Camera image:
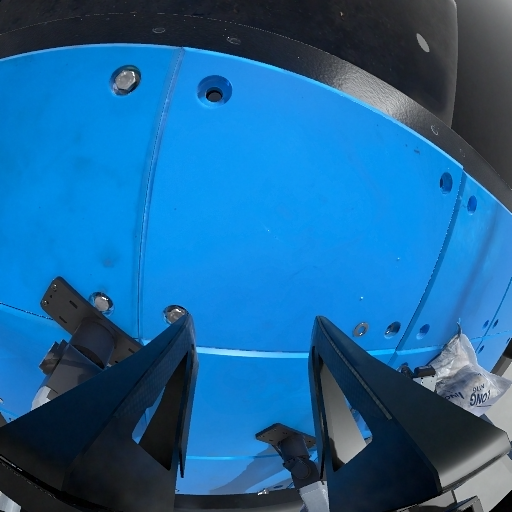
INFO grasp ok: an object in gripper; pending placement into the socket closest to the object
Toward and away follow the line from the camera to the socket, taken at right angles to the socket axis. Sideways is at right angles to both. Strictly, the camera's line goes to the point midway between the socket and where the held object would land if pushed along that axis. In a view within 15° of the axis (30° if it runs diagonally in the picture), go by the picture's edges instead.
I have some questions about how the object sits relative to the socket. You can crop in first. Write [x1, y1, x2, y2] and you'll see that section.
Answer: [360, 310, 460, 410]
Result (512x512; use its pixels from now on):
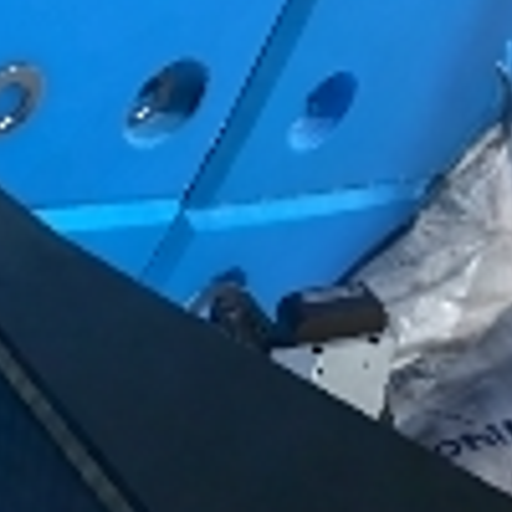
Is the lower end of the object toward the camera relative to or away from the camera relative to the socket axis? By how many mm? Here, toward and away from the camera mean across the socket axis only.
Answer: Can't tell exactly from this view: somewhere between 14 mm toward and 10 mm away. I'd look again from closer, or from another side.
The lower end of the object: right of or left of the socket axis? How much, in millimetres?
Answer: Can't tell exactly from this view: somewhere between 7 mm left and 4 mm right. I'd look again from closer, or from another side.
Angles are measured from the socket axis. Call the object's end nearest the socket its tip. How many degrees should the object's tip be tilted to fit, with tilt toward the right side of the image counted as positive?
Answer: -11°
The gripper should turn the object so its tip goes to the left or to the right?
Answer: So the tip goes to the left.
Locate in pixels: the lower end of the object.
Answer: (214, 305)
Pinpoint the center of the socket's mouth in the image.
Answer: (214, 300)
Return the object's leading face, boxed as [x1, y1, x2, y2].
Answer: [185, 282, 243, 327]
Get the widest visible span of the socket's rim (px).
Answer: 86 px
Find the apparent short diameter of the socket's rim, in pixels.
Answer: 35 px
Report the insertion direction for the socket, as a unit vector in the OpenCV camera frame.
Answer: [-0.18, -0.35, 0.92]
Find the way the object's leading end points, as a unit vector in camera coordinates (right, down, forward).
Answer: [0.07, -0.37, 0.93]
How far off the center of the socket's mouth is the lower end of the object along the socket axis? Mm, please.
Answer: Can't tell exactly at this size: about 0 to 31 mm. A closer look would help.
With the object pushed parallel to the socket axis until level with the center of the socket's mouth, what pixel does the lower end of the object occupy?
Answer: (209, 299)
